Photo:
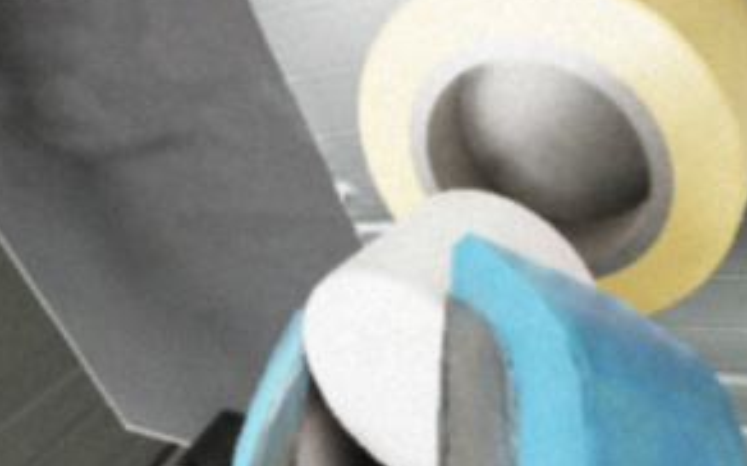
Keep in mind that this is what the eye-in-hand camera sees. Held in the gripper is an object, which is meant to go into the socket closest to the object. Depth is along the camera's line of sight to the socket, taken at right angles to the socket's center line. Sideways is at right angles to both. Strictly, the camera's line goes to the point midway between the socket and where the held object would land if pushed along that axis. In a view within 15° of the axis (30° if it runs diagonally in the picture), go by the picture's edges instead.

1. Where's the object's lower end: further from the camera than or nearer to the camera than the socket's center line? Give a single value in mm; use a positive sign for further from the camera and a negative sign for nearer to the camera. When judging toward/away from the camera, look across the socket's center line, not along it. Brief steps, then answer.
Leading end at [494, 303], socket at [531, 170]
Gap along the axis ≈ 26.1 mm
Pushed straight in, it lands at [551, 214]
Its miss has a component of 25.9 px further from the camera
Scale that way ≈ 4.29 px/mm
Offset = 25.9 / 4.29 = 6.0 mm
Final answer: +6.0
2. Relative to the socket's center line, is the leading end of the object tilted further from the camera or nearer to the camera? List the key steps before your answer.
If it were straight, the object would be seen about 48° from end-on
It's seen about 46° from end-on
Its tail end leans 48 - 46 = 2° nearer to the camera, so its leading end points further from the camera
Final answer: further
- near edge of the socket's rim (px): [589, 80]
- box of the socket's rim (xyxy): [425, 58, 650, 265]
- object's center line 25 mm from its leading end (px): [401, 388]
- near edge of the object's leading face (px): [552, 224]
